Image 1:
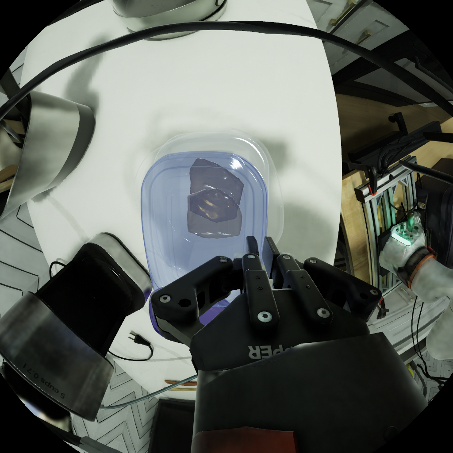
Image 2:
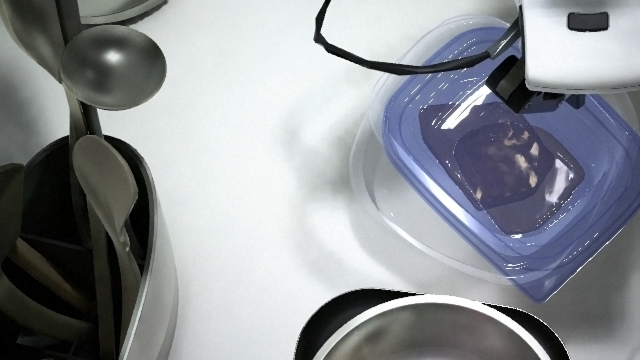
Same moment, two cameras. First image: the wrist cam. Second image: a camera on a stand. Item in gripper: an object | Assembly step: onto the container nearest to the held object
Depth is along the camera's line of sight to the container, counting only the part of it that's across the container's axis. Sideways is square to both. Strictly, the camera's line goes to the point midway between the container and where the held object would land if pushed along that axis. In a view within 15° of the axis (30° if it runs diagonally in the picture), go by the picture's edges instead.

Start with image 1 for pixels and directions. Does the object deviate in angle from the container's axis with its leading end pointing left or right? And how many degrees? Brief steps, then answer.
Leading end at x=200, y=240
10 mm back along its center line: x=197, y=245
If it were straight, that would be at x=198, y=245
The difference has a component of 0.8 px left
At about 1.11 px/mm, that's 0.8 / 1.11 = 0.7 mm
Its rear end leans asin(0.7 / 10) = 4° that way, so its leading end points right
=> right, 4°
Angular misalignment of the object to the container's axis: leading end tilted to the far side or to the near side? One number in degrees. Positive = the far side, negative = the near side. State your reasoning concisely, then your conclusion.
Leading end at x=200, y=240
10 mm back along its center line: x=197, y=245
If it were straight, that would be at x=198, y=245
The difference has a component of 0.0 px to the near side
At about 0.98 px/mm, that's 0.0 / 0.98 = 0.0 mm
Its rear end leans asin(0.0 / 10) = 0° that way
=> 0
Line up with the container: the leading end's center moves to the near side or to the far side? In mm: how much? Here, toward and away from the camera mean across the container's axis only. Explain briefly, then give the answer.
Image 1: leading end at x=200, y=240, container at x=208, y=212
Image 2: leading end at x=514, y=150, container at x=495, y=127
Let g be the gap along the axis, d the offset away from image 1's camera, and s the offset to the right in image 1
s ≈ 1.4 mm
In image 1 it looks 27.7 mm out along the axis: 0.31 g + 0.95 d - 0.01 s = 27.7
In image 2 it looks -13.7 mm out along the axis: 0.37 g - 0.83 d + 0.41 s = -13.7
Solving: g = 15.5 mm, d = 24.1 mm
=> near side, 24.1 mm
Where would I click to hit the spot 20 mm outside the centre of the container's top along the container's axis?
x=206, y=219
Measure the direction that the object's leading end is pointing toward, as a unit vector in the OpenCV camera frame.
[0.08, -0.33, 0.94]
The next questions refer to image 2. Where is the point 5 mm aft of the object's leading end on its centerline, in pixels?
x=514, y=147
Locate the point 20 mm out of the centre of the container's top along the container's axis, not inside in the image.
x=495, y=115
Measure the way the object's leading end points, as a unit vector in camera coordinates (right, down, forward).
[0.15, 0.32, 0.94]
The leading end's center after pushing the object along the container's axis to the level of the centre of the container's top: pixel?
x=514, y=159
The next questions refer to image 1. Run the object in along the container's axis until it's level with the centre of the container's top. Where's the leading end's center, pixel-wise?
x=202, y=234
